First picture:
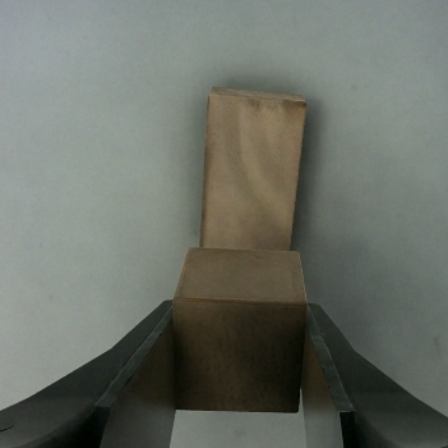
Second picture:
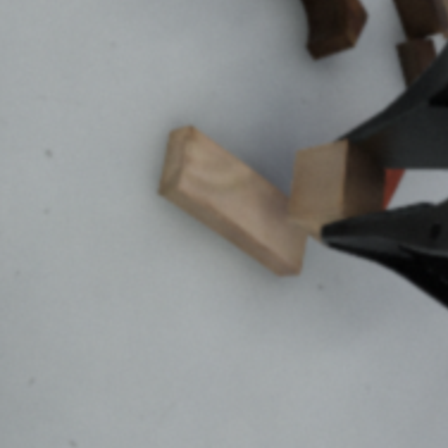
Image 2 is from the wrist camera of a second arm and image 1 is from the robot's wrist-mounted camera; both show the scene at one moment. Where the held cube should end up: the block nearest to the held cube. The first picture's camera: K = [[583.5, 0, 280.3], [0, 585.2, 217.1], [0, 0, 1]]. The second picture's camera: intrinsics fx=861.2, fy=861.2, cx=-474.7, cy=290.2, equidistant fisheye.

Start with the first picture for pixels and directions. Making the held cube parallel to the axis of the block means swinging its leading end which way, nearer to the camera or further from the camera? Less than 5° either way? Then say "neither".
neither
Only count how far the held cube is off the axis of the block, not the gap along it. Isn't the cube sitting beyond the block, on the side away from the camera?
Yes
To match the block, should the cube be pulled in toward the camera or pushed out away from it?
Pulled in
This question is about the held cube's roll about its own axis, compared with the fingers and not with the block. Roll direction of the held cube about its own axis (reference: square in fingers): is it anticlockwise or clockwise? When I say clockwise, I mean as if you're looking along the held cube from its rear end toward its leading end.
clockwise
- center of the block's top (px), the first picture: (245, 235)
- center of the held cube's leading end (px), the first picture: (241, 297)
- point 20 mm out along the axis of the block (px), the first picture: (244, 261)
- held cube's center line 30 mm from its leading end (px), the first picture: (238, 358)
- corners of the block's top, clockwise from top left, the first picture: (207, 92), (307, 102), (278, 354), (192, 349)
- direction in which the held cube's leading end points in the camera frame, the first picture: [-0.03, -0.34, 0.94]
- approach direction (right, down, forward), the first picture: [-0.04, -0.36, 0.93]
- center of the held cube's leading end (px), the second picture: (311, 199)
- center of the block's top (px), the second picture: (250, 202)
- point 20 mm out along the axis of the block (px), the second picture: (282, 197)
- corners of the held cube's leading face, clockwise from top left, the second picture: (294, 150), (334, 179), (326, 248), (285, 220)
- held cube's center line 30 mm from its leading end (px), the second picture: (364, 191)
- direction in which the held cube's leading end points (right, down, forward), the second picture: [0.01, 0.03, 1.00]
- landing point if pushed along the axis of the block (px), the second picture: (257, 208)
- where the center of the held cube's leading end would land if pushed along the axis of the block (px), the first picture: (244, 249)
